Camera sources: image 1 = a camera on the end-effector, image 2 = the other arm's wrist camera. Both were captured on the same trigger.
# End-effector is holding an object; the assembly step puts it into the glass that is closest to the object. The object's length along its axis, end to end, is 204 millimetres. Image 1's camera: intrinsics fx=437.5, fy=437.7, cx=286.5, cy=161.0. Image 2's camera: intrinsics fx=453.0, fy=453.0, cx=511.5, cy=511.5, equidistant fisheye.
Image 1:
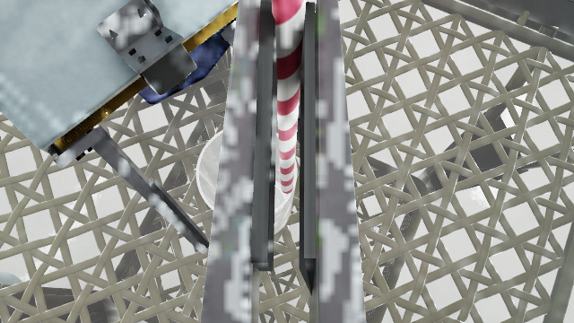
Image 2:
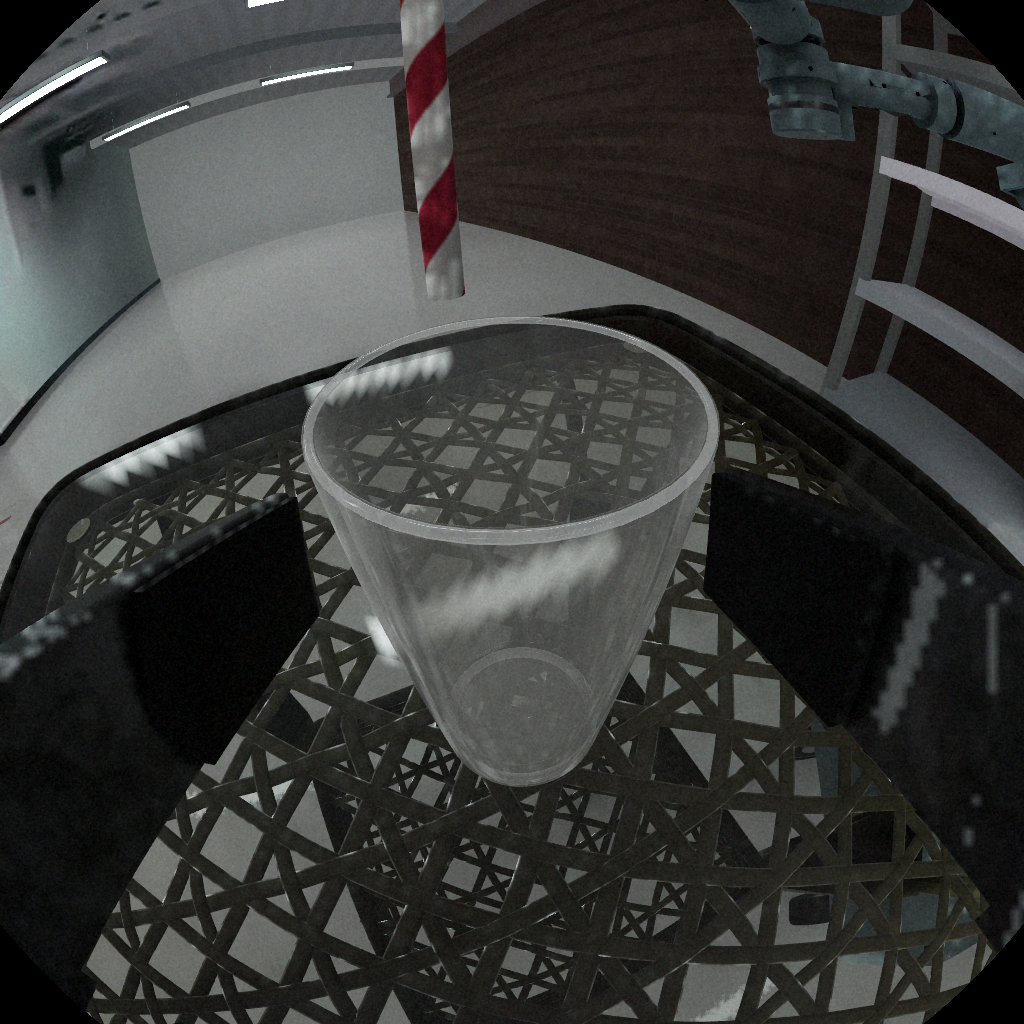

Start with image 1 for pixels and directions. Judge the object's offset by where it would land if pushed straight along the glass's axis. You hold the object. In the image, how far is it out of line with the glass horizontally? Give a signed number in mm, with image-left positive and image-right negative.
-23.0 mm
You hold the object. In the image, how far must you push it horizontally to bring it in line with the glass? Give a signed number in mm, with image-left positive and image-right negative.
+23.0 mm
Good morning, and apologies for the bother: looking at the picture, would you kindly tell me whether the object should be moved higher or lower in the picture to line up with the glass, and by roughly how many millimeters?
Higher, by 11.2 mm
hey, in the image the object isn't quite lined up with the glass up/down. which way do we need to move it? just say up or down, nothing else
up
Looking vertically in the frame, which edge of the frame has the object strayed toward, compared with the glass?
The bottom edge
